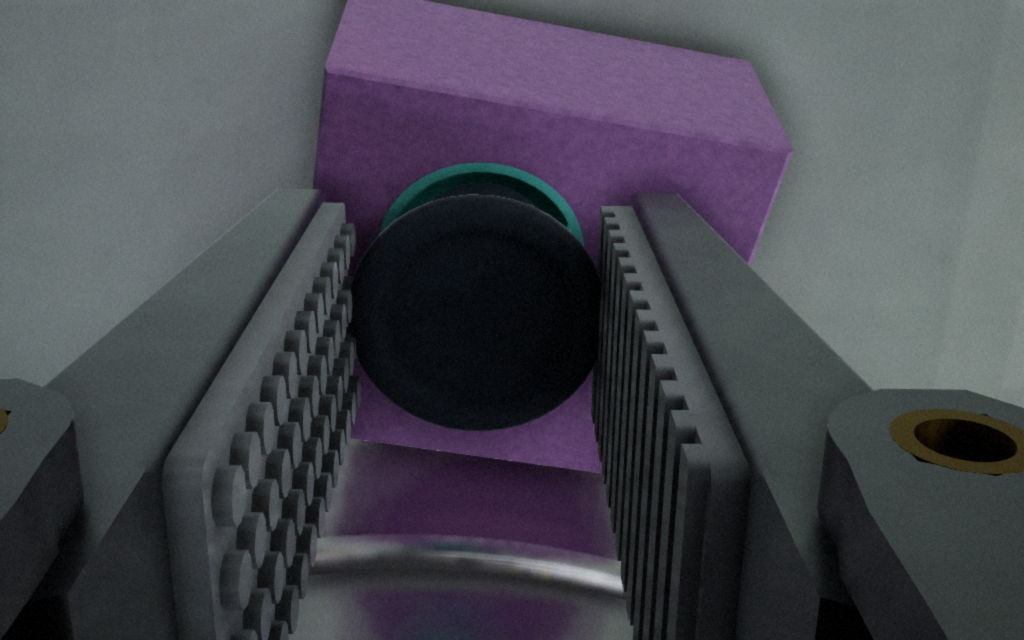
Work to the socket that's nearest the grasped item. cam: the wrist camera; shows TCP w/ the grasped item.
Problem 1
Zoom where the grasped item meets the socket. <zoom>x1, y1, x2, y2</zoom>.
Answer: <zoom>250, 90, 620, 460</zoom>
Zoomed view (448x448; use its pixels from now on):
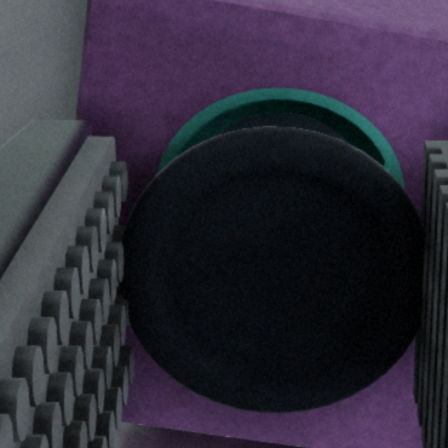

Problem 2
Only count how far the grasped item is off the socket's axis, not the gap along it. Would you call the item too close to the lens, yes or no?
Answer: Yes

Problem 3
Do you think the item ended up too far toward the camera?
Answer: Yes

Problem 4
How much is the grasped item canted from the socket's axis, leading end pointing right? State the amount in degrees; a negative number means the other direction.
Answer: 1

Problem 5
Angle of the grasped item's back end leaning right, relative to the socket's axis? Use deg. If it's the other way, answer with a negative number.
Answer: -1

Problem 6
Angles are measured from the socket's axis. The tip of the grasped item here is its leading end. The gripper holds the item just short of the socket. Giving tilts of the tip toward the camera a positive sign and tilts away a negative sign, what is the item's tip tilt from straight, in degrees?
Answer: -8°

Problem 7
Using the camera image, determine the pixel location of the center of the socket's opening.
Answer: (279, 200)

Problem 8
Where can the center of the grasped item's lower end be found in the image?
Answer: (279, 196)

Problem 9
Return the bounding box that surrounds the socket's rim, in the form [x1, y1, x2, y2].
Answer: [166, 99, 391, 292]

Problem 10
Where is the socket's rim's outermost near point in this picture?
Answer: (282, 99)

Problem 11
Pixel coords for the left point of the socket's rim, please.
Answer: (166, 197)

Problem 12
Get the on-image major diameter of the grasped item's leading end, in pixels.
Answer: 182

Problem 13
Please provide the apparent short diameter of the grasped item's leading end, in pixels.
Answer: 166

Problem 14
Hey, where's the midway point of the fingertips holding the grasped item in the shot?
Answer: (274, 276)

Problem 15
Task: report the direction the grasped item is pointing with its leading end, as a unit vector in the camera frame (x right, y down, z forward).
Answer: [0.00, -0.45, 0.89]

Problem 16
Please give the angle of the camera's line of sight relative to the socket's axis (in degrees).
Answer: 31

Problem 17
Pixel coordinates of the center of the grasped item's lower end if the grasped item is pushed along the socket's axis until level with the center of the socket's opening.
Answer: (280, 185)

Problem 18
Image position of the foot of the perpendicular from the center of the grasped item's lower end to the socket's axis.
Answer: (279, 212)
